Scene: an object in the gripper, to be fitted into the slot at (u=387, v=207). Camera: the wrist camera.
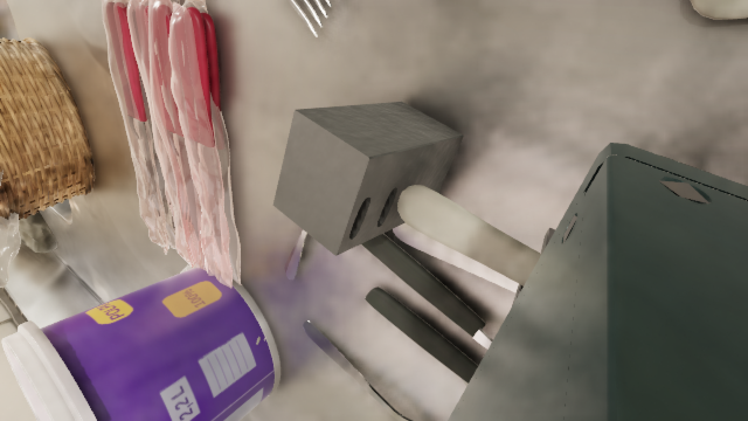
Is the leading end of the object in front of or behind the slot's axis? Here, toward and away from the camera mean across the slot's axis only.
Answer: In front
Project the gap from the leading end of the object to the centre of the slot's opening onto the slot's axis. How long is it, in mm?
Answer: 3 mm
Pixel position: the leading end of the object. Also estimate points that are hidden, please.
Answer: [399, 197]
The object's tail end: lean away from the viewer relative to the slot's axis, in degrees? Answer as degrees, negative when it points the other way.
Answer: 1
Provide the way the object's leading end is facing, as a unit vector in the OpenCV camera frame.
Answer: [-0.79, -0.47, 0.40]
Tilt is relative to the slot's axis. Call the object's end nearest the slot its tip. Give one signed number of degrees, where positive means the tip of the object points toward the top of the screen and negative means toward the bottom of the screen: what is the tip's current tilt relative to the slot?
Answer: -4
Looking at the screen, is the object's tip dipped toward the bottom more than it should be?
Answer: Yes
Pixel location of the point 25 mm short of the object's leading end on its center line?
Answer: [450, 225]
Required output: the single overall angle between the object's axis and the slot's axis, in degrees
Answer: 5 degrees
